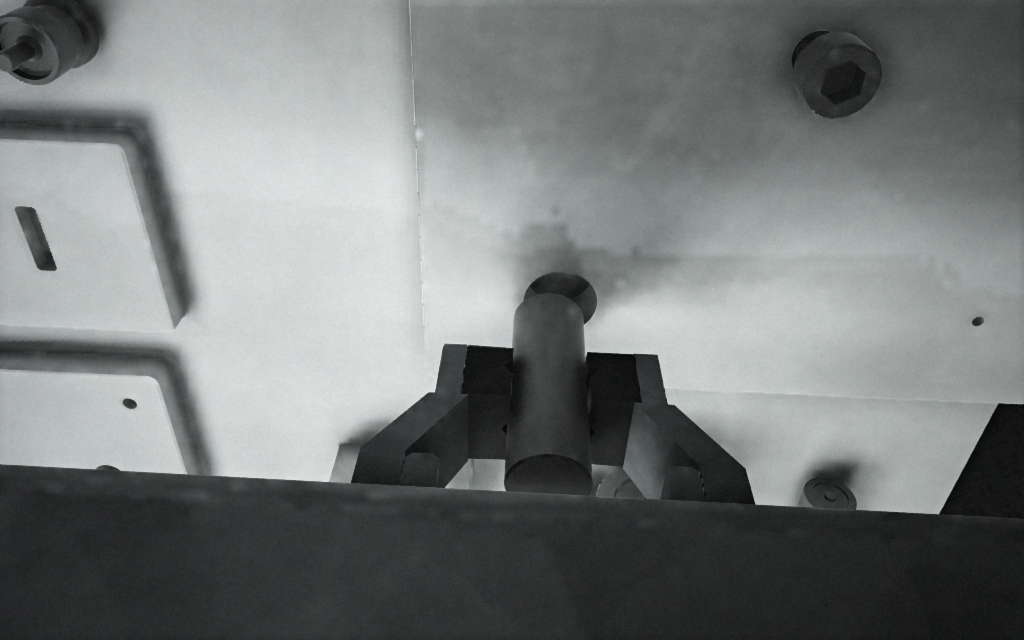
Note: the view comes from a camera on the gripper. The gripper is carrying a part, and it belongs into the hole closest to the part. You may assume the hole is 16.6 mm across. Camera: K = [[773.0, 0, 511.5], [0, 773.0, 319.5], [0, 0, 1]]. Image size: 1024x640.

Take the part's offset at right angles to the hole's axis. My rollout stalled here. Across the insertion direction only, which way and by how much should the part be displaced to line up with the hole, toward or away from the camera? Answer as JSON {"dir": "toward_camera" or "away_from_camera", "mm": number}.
{"dir": "toward_camera", "mm": 3.2}

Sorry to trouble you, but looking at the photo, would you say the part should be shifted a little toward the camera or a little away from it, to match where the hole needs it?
toward

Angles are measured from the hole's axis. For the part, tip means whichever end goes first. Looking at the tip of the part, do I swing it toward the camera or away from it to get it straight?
Away

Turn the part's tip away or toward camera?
away

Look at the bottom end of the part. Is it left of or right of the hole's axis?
left

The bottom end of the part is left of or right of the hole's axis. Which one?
left
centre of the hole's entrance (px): (560, 302)
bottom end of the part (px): (548, 320)
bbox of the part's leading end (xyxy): [513, 291, 583, 346]
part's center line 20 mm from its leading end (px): (548, 378)
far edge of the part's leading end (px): (548, 346)
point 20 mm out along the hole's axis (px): (561, 356)
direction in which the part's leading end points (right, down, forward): [0.04, -0.62, 0.78]
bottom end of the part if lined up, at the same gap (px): (560, 308)
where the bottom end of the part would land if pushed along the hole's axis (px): (548, 314)
